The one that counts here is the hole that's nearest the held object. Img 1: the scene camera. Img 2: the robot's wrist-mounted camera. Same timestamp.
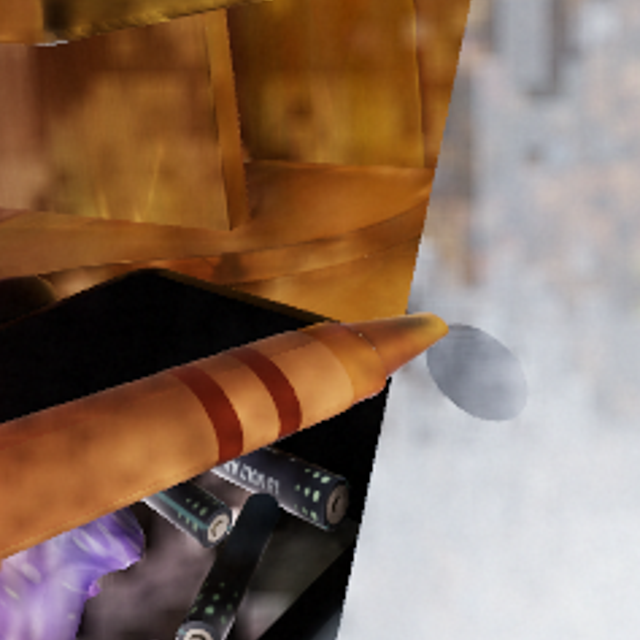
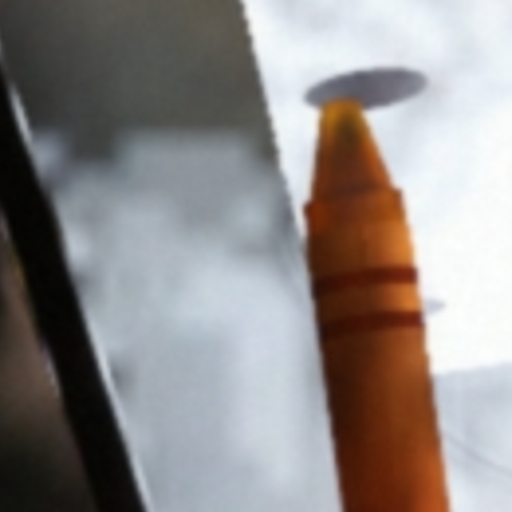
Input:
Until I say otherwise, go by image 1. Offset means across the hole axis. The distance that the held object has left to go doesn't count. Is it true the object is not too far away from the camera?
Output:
No
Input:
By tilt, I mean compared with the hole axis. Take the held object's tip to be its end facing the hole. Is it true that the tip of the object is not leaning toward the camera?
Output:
No
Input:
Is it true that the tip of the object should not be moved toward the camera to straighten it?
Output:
Yes
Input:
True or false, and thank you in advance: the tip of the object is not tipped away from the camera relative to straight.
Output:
True
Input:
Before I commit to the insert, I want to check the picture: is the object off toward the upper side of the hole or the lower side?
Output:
It's off toward the upper side in the picture.
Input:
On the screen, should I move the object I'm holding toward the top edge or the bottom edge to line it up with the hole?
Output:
bottom
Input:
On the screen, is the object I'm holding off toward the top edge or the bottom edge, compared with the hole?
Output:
top
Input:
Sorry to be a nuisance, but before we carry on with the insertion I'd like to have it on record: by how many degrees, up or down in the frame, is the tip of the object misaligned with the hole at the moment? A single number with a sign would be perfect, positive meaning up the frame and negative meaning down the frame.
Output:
+12.3°
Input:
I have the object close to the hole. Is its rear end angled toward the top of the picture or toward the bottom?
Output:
Bottom
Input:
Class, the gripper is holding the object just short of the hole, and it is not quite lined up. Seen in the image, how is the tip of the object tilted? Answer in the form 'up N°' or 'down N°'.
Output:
up 12.3°
